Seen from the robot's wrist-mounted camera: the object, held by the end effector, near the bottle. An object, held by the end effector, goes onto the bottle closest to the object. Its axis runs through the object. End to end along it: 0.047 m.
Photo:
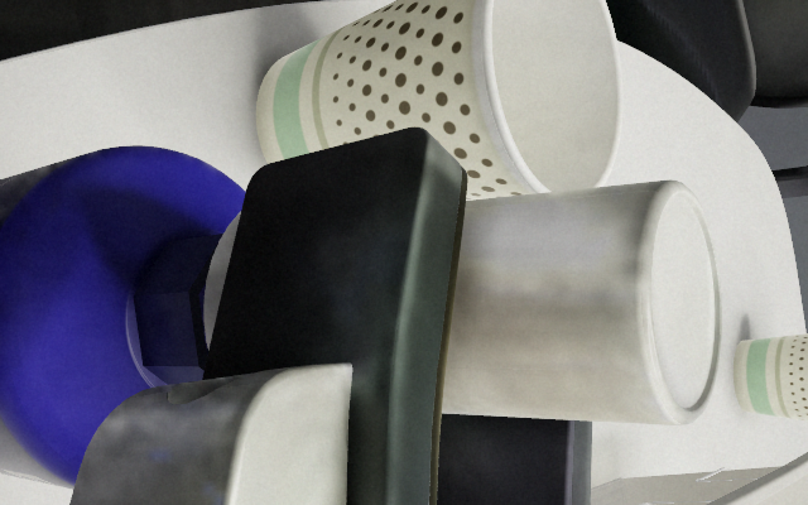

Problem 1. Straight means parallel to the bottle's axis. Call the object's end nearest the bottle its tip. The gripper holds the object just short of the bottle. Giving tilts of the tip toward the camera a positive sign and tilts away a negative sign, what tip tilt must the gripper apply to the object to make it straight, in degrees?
-4°

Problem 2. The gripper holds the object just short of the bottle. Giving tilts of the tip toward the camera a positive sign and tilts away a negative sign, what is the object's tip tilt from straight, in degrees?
+4°

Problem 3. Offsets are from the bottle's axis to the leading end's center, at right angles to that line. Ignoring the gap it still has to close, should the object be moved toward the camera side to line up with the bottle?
No

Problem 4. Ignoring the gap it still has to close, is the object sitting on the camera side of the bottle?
Yes

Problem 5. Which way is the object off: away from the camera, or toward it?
toward
